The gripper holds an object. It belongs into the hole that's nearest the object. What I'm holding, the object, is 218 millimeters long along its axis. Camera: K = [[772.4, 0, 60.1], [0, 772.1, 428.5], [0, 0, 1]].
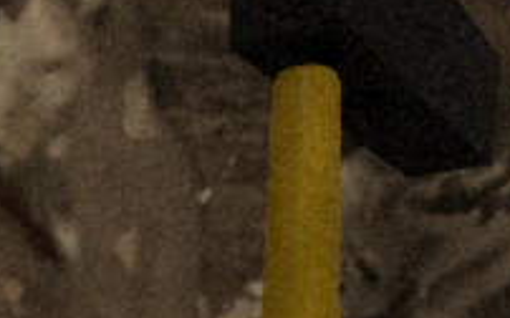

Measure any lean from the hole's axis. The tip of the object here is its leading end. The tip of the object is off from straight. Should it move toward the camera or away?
away

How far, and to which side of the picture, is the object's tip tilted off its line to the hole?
3° to the left

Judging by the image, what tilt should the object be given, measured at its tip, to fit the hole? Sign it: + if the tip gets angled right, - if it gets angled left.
3°

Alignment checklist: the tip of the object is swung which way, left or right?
left
